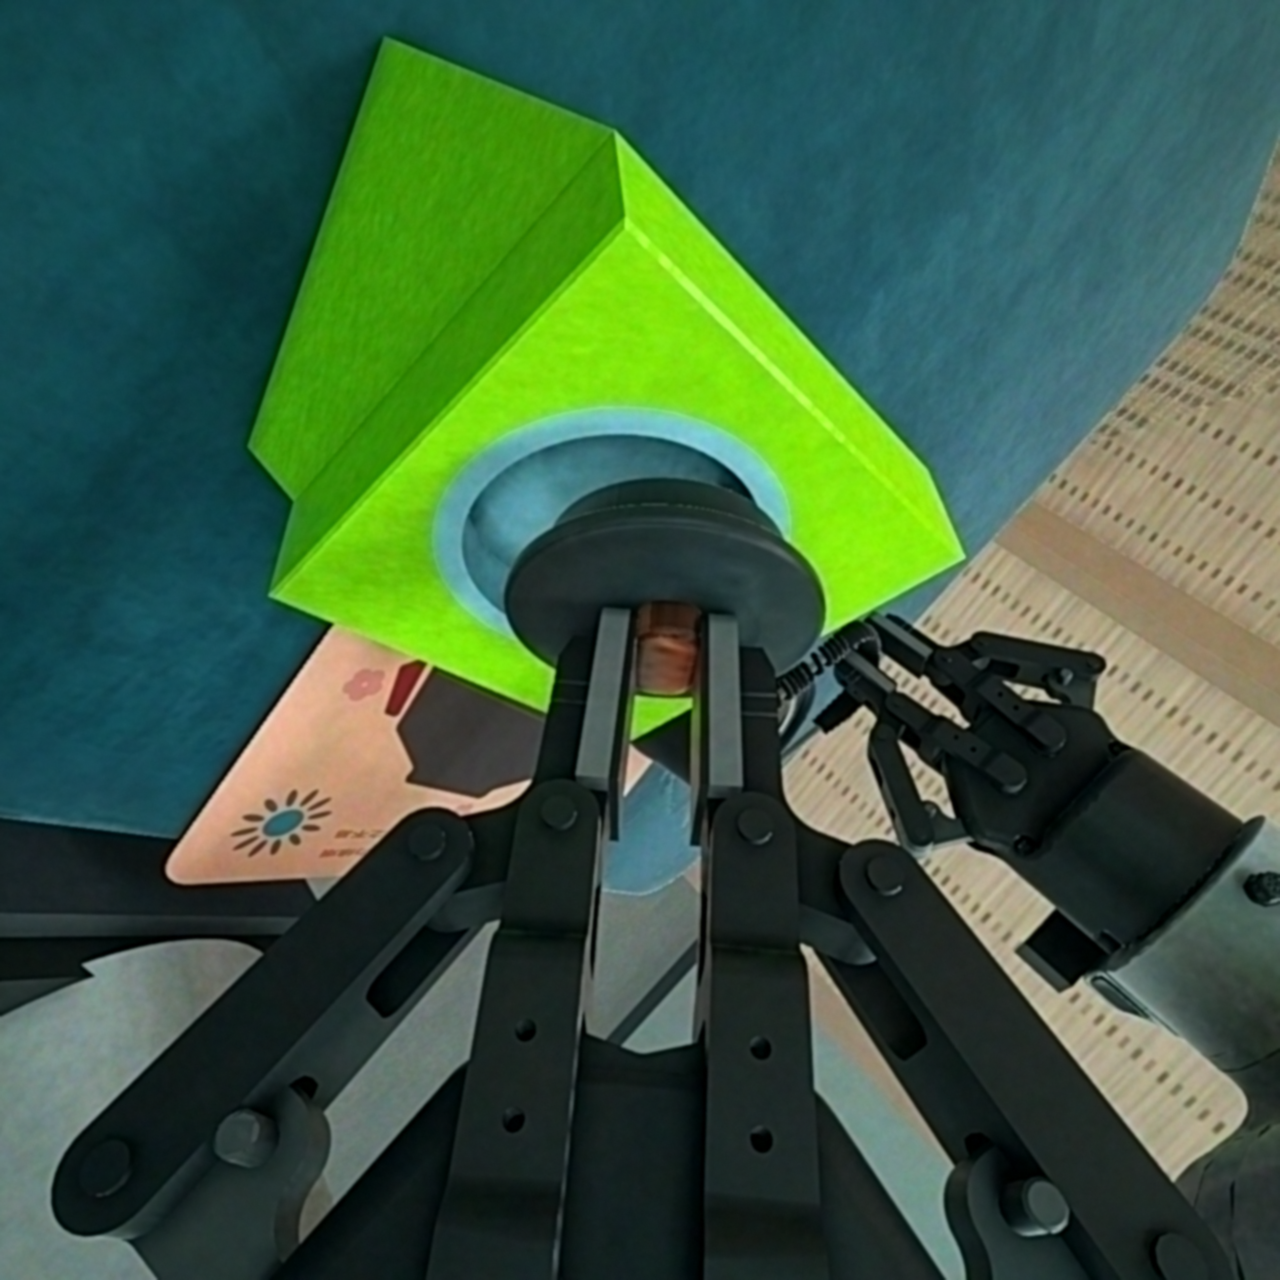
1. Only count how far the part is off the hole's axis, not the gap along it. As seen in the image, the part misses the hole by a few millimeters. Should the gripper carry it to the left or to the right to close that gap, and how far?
To the left, 10.7 mm
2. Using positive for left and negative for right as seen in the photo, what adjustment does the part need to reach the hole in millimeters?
+10.7 mm
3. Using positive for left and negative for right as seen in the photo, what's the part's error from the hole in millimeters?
-10.7 mm
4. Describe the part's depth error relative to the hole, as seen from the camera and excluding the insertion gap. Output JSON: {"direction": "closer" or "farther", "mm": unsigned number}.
{"direction": "closer", "mm": 2.0}
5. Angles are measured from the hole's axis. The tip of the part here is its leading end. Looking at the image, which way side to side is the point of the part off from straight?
Right
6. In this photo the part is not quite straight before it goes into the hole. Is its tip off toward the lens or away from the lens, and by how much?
Toward the lens, 4°
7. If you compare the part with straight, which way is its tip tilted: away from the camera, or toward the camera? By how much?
Toward the camera, 4 degrees
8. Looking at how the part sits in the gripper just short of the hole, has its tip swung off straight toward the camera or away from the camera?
Its tip has swung 4° toward the camera.
